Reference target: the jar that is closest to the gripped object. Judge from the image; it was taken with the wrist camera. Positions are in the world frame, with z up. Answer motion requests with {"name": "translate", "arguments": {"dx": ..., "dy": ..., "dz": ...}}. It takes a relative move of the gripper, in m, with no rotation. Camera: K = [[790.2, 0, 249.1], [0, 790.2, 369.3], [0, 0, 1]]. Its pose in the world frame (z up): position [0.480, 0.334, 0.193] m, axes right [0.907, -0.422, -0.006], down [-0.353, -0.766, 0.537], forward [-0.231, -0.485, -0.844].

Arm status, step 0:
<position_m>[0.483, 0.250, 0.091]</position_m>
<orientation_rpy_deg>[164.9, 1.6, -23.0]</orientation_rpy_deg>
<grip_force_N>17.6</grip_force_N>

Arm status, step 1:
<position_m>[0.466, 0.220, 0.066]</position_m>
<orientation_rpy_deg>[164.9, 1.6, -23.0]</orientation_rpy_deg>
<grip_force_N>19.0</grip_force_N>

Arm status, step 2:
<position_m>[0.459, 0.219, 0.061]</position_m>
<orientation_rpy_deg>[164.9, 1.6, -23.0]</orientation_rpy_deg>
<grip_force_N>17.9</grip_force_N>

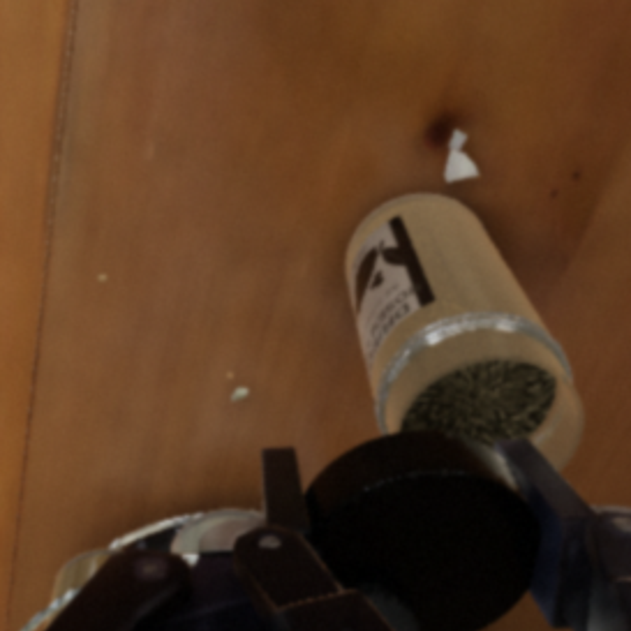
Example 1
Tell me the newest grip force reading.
17.9 N
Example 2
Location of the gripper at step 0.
[0.483, 0.250, 0.091]
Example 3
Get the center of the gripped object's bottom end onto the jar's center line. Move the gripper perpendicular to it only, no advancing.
{"name": "translate", "arguments": {"dx": 0.020, "dy": 0.000, "dz": 0.000}}
